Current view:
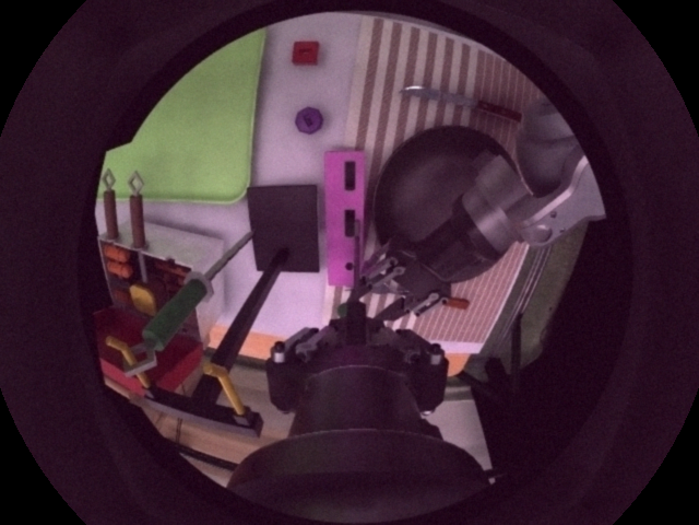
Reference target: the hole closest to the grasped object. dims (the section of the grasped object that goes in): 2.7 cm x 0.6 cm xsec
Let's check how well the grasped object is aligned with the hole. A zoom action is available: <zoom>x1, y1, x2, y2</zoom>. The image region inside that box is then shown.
<zoom>300, 190, 420, 310</zoom>
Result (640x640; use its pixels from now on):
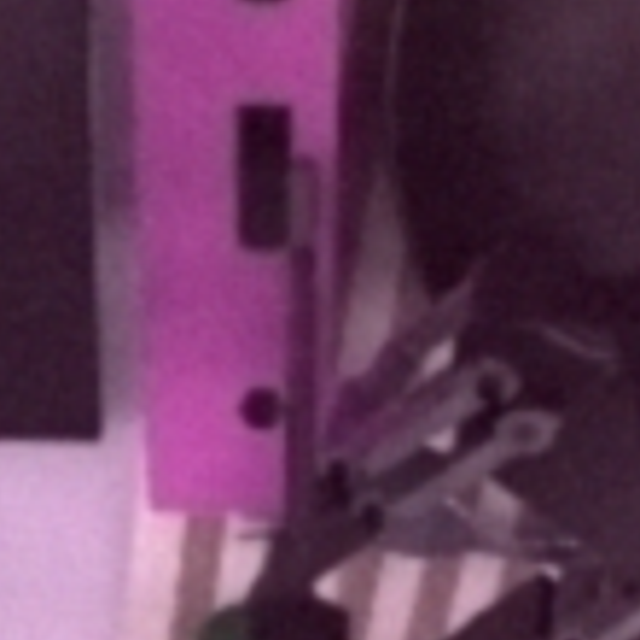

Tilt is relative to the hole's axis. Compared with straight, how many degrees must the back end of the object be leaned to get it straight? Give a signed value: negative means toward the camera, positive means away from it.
-27°

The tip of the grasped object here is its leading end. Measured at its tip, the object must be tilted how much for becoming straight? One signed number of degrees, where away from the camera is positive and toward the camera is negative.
+27°

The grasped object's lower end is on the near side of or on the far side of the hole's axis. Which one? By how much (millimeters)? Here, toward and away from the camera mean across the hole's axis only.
1.5 mm to the far side
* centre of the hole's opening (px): (263, 179)
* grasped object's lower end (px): (303, 201)
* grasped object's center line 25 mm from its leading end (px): (302, 292)
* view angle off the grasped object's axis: 46 deg
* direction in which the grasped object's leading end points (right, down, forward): [0.03, -0.80, 0.60]

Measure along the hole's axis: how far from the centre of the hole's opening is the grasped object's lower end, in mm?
Can't tell exactly from this far: about 0 to 18 mm. A closer look would settle it.
